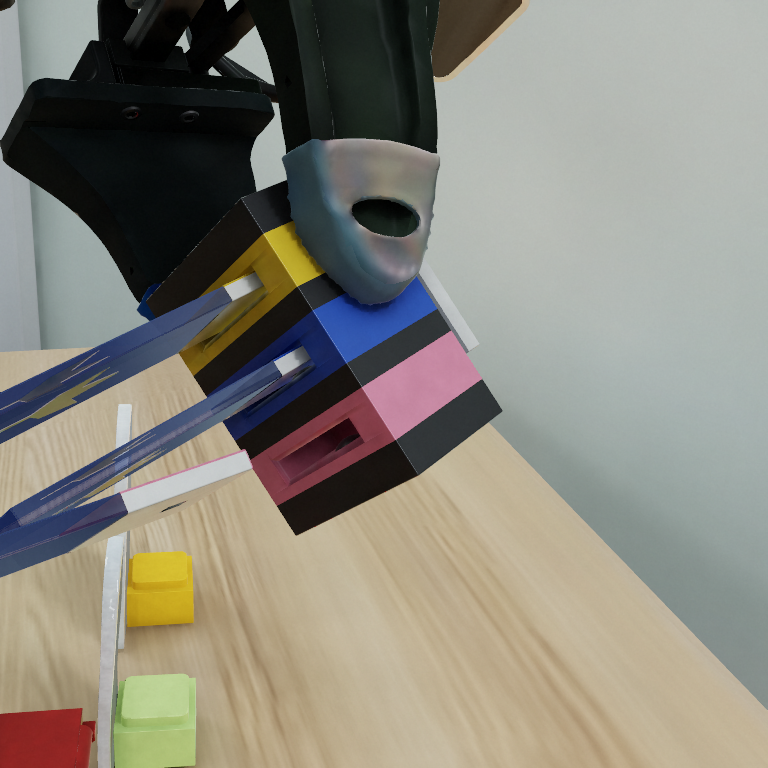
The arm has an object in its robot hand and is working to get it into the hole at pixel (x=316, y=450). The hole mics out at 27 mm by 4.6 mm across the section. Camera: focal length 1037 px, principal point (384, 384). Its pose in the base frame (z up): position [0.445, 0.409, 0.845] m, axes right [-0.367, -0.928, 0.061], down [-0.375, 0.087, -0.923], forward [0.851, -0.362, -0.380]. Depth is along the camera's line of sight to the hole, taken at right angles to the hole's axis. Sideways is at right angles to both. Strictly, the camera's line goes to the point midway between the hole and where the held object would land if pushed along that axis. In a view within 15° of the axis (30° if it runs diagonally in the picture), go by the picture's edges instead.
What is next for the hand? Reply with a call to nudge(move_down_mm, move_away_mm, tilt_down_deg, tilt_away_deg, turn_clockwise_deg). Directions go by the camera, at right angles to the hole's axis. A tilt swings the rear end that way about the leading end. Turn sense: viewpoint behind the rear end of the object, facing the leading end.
nudge(5.5, 12.8, 11, 1, 0)
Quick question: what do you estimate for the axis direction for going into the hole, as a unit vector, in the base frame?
[0.47, -0.86, 0.17]
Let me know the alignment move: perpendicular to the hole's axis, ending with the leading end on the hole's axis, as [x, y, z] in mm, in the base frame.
[6.3, 1.0, -12.4]
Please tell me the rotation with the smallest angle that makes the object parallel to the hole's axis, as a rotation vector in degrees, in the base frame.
[-9, -3, 6]
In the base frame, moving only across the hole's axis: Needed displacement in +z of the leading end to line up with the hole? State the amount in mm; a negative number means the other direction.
-12.4
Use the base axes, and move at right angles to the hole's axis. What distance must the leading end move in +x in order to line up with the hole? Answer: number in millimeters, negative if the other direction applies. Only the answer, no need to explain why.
6.3
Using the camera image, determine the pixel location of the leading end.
(213, 480)
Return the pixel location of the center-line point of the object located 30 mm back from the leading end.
(41, 542)
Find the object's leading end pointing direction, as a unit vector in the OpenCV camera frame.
[0.72, -0.24, 0.65]
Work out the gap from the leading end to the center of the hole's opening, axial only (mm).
29.6 mm
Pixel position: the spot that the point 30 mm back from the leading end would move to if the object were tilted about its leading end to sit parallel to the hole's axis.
(58, 579)
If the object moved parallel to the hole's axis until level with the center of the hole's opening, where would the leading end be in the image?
(334, 403)
